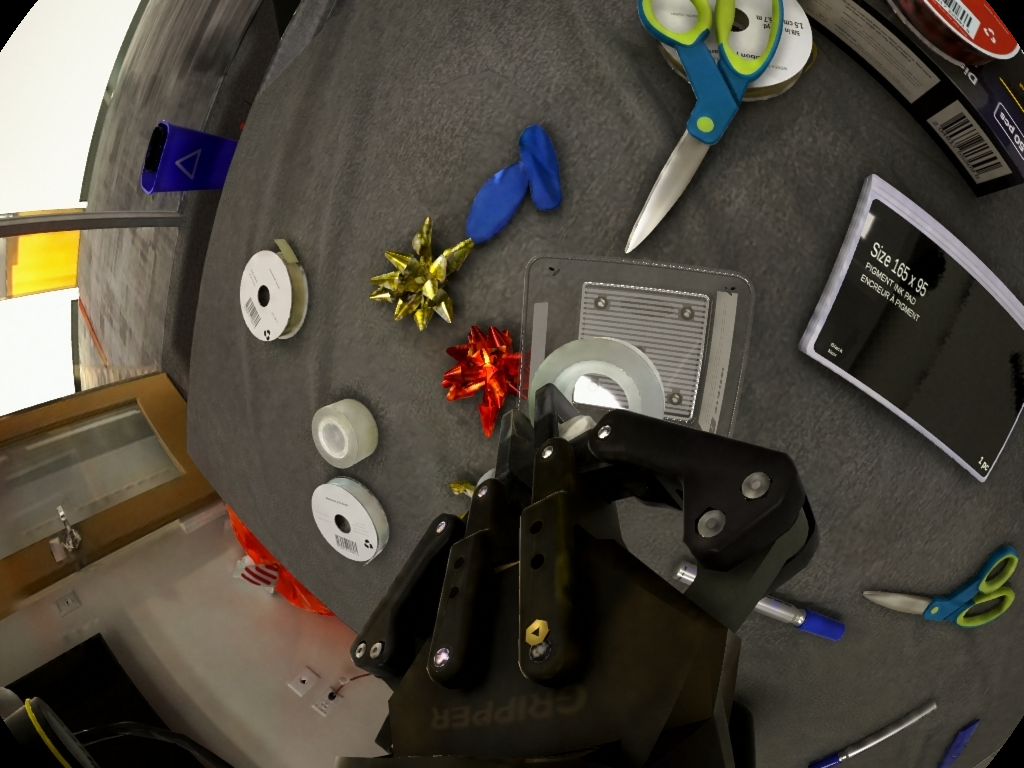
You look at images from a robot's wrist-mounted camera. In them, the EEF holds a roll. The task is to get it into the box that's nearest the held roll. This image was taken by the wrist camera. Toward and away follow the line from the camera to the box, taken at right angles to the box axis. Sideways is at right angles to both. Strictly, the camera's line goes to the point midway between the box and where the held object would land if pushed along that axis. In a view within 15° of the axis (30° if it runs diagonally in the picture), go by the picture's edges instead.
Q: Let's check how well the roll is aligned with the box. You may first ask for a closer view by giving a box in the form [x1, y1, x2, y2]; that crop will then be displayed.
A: [350, 150, 850, 650]
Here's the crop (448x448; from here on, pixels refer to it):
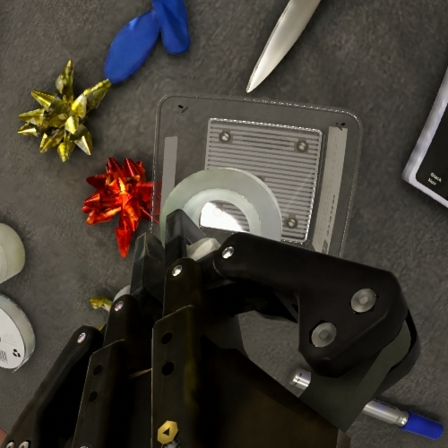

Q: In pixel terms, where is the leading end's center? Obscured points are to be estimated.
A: (226, 224)

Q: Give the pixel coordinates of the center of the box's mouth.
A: (248, 203)

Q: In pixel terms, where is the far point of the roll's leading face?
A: (200, 270)

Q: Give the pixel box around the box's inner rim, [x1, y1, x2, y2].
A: [149, 95, 360, 308]

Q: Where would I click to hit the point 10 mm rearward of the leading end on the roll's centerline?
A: (222, 227)

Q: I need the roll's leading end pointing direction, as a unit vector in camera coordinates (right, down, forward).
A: [0.37, -0.13, 0.92]

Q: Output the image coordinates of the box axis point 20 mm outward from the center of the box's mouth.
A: (244, 213)

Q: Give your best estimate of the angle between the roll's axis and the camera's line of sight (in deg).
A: 13

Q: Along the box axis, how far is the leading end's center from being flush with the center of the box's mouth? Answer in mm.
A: Hard to tell when looking along the axis: roughly 0 to 15 mm. A look from the side would settle it.

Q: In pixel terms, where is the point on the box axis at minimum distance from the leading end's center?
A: (247, 207)

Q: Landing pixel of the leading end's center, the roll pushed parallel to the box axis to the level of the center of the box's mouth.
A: (228, 220)

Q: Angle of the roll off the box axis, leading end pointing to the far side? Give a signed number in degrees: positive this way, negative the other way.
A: 5

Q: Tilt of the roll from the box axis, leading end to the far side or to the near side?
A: far side

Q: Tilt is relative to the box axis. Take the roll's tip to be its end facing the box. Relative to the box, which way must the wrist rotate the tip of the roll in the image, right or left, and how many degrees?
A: Left, 3 degrees

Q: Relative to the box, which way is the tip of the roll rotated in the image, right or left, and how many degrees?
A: Right, 3 degrees

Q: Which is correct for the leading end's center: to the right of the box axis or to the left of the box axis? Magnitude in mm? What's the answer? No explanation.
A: 5 mm left

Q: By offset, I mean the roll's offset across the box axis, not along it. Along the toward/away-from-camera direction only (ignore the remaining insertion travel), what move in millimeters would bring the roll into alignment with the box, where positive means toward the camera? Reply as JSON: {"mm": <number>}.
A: {"mm": 12}

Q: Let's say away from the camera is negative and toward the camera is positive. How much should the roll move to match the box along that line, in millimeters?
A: +12 mm

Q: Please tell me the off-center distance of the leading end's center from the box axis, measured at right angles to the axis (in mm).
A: 13
